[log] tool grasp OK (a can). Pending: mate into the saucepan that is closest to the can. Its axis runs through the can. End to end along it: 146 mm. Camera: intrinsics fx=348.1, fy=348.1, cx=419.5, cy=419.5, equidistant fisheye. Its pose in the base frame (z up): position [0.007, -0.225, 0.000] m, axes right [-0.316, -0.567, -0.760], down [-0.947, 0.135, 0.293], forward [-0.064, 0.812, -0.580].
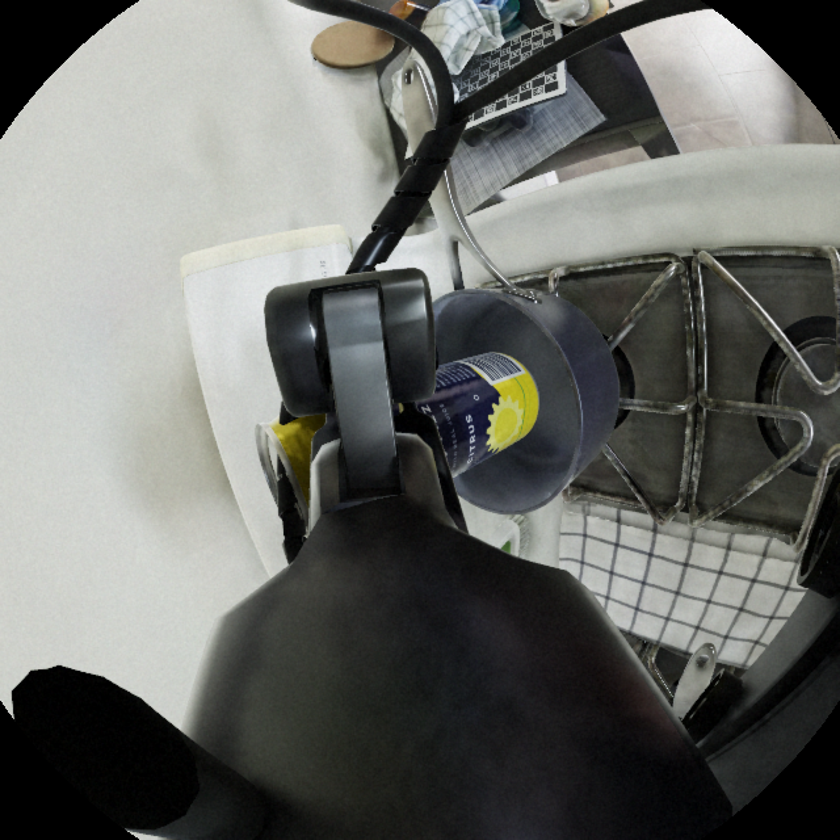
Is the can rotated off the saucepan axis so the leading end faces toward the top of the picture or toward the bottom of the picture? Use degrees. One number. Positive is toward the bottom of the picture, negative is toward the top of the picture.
0.0
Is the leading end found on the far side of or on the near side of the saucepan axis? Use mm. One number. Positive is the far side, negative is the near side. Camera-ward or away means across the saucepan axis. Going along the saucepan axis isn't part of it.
-34.3
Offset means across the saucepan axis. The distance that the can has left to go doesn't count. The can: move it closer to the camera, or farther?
Farther
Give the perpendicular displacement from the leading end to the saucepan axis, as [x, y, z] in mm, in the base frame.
[-4.2, 34.0, 0.0]
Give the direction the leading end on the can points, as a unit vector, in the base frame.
[0.00, -0.01, -1.00]
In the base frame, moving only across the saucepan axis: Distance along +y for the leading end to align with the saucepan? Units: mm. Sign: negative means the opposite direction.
34.0
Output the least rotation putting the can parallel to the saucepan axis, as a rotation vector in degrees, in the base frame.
[0, 0, 0]
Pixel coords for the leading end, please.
(507, 394)
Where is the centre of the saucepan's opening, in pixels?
(473, 408)
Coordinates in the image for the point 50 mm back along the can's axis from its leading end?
(451, 417)
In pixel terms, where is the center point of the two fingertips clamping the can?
(378, 434)
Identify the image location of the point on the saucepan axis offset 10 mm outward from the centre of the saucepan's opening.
(464, 412)
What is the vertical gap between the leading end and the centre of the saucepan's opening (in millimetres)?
1.4 mm
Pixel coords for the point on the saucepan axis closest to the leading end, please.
(472, 409)
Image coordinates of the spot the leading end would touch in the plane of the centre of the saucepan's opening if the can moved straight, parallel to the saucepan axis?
(508, 394)
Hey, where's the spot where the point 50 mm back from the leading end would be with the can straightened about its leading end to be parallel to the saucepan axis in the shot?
(451, 417)
